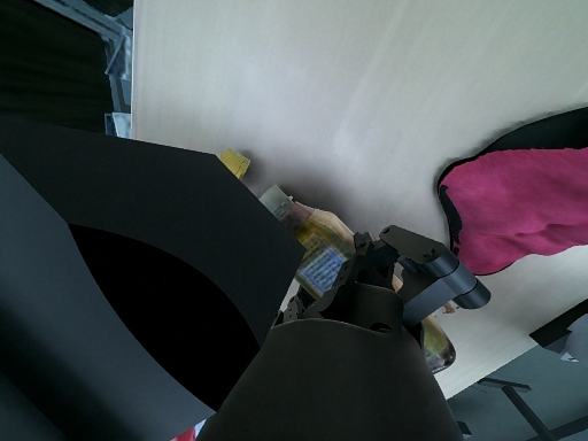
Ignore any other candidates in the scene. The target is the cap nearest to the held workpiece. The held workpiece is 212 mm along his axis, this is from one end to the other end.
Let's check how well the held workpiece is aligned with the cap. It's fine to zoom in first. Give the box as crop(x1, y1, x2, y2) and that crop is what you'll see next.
crop(220, 160, 340, 280)
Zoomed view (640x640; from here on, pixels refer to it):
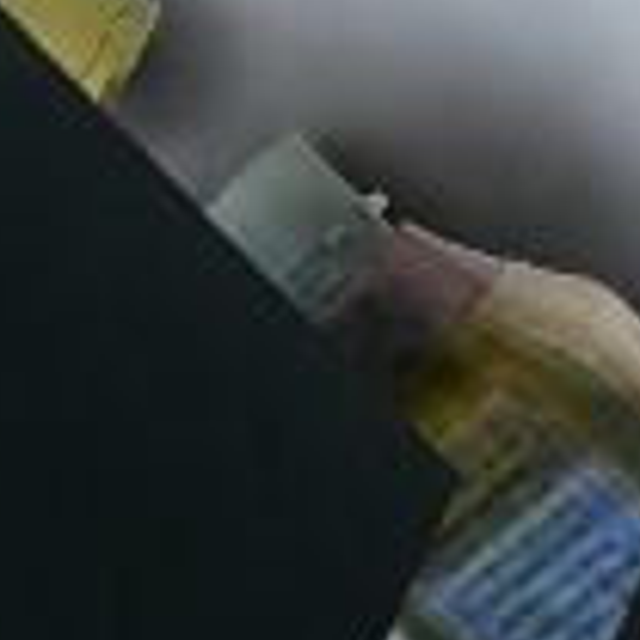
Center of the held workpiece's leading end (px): (245, 184)
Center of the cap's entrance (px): (111, 87)
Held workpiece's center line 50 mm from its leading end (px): (443, 381)
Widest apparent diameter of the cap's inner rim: 160 px
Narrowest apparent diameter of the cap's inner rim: 13 px
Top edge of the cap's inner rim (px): (152, 18)
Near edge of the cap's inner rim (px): (106, 83)
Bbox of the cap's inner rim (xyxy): [70, 18, 152, 156]
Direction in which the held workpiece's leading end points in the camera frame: [-0.70, -0.71, -0.01]
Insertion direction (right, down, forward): [-0.83, -0.49, -0.27]
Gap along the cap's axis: 26.8 mm
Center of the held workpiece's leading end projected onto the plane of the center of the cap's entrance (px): (108, 102)
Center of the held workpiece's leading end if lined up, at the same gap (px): (256, 175)
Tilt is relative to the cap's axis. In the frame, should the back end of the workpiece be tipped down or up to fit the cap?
up
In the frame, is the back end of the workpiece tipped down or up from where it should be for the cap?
down
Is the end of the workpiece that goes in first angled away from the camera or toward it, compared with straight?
away
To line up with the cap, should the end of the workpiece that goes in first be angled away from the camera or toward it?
toward
